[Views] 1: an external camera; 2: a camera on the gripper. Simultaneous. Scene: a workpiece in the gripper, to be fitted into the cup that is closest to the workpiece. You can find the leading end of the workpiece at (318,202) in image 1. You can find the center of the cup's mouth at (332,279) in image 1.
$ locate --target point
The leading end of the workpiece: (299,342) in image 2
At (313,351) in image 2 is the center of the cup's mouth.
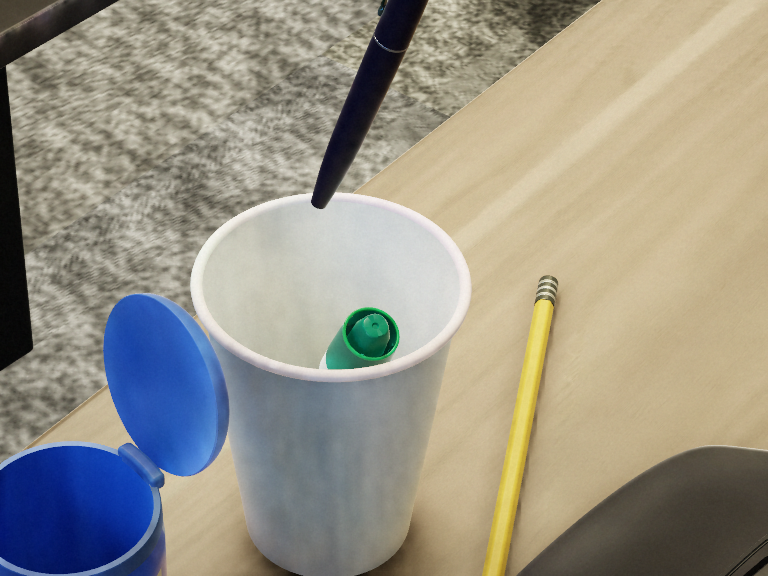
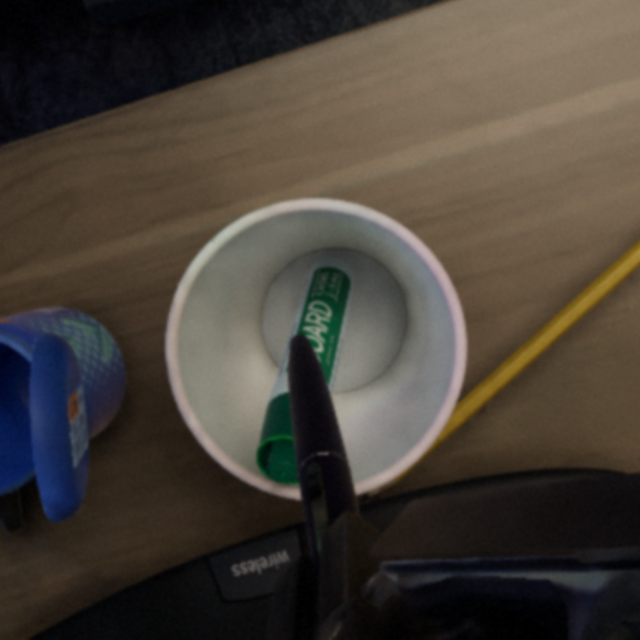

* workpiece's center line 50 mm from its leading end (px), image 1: (368,89)
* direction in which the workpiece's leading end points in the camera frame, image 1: [-0.31, 0.63, 0.71]
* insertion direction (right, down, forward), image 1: [-0.04, 0.76, 0.65]
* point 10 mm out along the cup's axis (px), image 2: (311,356)
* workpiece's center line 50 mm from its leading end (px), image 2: (315,428)
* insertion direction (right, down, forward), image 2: [0.11, -0.09, 0.99]
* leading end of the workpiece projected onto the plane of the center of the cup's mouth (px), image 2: (307,331)
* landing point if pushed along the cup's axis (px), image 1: (317,271)
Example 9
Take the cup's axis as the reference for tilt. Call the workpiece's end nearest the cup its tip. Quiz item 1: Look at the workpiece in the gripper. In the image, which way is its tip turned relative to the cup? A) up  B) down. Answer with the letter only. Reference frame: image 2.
A
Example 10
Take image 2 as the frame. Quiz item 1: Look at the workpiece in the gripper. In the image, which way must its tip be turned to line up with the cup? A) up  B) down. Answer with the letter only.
B
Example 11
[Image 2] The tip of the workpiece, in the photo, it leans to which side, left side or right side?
left
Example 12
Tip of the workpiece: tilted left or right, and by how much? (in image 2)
Left by 9°
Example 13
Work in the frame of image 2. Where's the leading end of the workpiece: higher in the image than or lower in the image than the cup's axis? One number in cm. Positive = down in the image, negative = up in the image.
-0.59
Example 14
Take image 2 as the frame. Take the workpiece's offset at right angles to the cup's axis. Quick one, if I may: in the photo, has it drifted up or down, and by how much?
Up, 5.9 mm
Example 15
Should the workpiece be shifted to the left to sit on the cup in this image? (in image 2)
No
